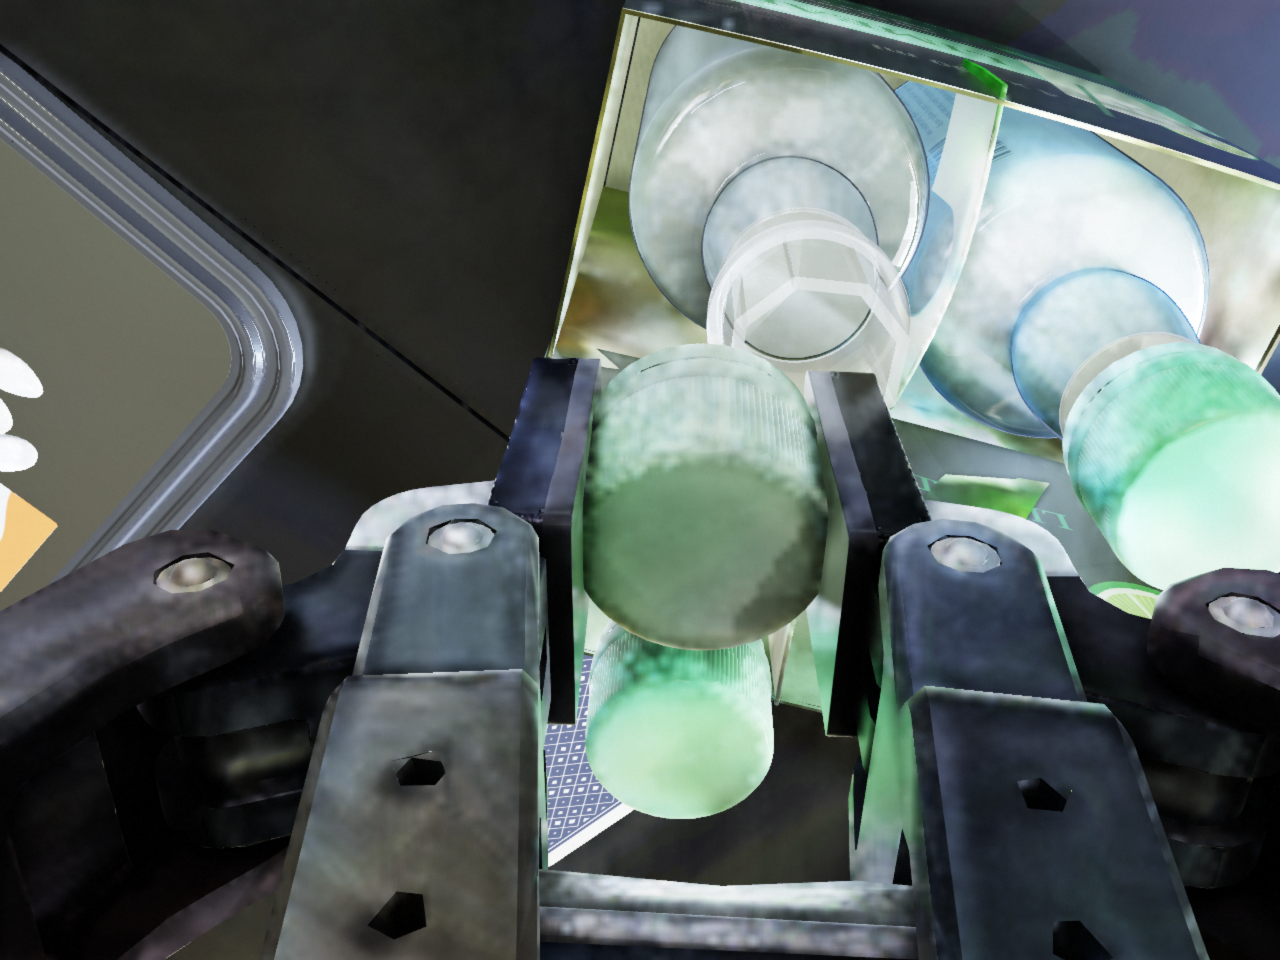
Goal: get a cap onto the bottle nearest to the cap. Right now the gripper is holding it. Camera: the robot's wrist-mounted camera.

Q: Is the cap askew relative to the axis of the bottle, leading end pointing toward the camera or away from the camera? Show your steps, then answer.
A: Leading end at (700, 444)
20 mm back along its center line: (702, 557)
If it were straight, that would be at (701, 541)
The difference has a component of 16.5 px away from the camera
At about 9.04 px/mm, that's 16.5 / 9.04 = 1.8 mm
Its back end leans asin(1.8 / 20) = 5° that way, so its leading end points toward the camera
Final answer: Toward
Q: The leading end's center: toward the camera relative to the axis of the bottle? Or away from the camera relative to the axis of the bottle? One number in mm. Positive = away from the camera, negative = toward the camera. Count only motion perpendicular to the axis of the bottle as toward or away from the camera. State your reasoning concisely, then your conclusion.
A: Leading end at (700, 444), bottle at (816, 363)
Gap along the axis ≈ 6.9 mm
Pushed straight on, it lands at (699, 417)
Its miss has a component of 39.3 px away from the camera
Scale that way ≈ 8.1 px/mm
Offset = 39.3 / 8.1 = 4.9 mm
Final answer: 4.9
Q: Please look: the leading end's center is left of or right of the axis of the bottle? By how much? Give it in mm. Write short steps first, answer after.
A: Leading end at (700, 444), bottle at (816, 363)
Gap along the axis ≈ 6.9 mm
Pushed straight on, it lands at (699, 417)
Its miss has a component of 122.0 px left
Scale that way ≈ 8.93 px/mm
Offset = 122.0 / 8.93 = 13.7 mm
Final answer: 13.7 mm left
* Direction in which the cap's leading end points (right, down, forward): [0.03, -0.56, 0.83]
